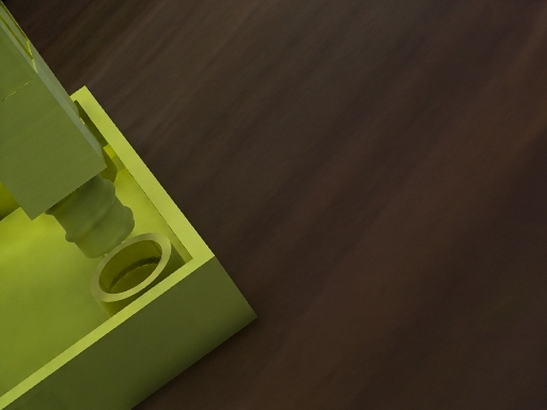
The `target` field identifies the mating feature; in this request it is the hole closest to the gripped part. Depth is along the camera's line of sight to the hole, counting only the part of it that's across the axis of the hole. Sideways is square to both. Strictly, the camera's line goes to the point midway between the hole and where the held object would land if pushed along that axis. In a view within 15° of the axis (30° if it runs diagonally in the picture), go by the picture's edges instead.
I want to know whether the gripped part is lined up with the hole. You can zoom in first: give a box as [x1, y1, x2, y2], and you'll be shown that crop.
[0, 30, 340, 370]
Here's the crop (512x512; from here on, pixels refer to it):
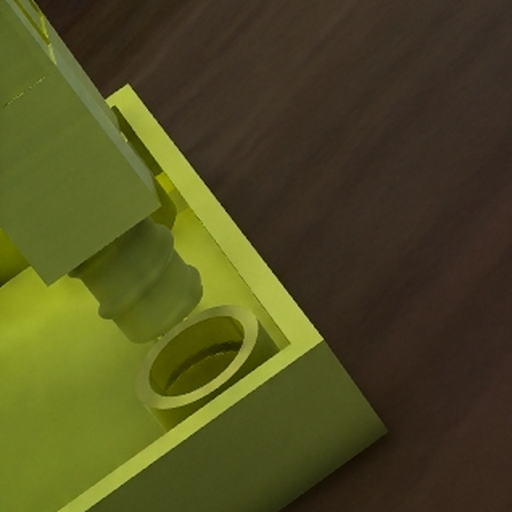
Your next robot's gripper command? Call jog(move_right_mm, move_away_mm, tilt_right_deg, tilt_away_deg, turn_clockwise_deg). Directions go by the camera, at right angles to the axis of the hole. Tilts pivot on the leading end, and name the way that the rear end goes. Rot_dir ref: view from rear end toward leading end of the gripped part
jog(-0.4, -0.7, 1, -13, 0)
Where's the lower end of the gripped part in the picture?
x=167, y=315
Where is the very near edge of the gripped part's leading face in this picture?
x=176, y=326
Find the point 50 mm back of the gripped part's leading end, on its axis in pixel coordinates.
x=31, y=139
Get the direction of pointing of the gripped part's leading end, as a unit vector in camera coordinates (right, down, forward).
[0.55, 0.76, 0.34]
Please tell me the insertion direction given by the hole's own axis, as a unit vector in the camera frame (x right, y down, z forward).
[0.46, 0.70, 0.54]
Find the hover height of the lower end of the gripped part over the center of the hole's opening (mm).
12.5 mm
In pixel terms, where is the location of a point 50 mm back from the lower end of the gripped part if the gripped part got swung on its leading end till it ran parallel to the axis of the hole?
x=44, y=151
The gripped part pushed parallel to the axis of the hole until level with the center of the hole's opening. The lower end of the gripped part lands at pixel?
x=196, y=353
